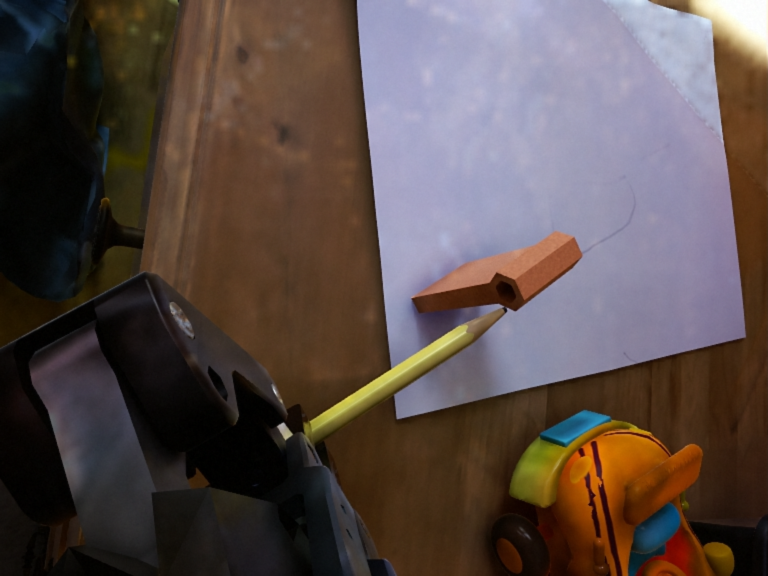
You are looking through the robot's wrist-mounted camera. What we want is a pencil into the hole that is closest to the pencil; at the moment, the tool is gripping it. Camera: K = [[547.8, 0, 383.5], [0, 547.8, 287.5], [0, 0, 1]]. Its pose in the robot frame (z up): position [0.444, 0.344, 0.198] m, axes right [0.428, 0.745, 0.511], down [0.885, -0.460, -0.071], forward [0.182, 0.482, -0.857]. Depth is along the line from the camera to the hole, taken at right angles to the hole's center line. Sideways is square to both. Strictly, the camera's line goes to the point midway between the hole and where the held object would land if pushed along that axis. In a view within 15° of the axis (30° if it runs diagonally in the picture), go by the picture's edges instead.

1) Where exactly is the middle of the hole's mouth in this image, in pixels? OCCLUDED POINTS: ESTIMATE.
[505, 291]

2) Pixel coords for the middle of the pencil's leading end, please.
[506, 308]

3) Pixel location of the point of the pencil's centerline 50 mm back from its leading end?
[381, 389]

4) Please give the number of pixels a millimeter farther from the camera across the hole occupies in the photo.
1.9

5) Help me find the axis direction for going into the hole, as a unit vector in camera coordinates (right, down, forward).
[0.75, -0.46, 0.48]

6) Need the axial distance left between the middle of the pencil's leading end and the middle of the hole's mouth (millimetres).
1.8 mm

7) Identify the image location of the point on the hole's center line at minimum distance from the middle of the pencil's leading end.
[502, 294]

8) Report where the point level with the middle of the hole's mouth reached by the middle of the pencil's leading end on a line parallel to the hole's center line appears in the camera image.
[510, 305]

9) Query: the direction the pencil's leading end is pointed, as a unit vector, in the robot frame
[-0.06, 0.95, 0.30]

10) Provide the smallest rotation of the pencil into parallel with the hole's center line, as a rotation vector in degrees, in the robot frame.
[-18, 0, -3]

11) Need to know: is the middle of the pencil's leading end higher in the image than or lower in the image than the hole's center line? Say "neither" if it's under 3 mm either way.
lower

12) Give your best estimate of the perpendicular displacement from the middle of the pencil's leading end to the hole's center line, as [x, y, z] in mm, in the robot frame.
[-5.3, 0.0, 0.8]

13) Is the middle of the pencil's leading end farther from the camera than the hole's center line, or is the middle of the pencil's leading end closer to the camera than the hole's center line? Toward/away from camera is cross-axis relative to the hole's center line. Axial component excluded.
farther

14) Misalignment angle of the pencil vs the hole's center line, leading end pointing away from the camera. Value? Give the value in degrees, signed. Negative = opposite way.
-18

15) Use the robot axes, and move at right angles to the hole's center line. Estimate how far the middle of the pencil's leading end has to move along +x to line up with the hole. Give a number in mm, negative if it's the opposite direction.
-5.3
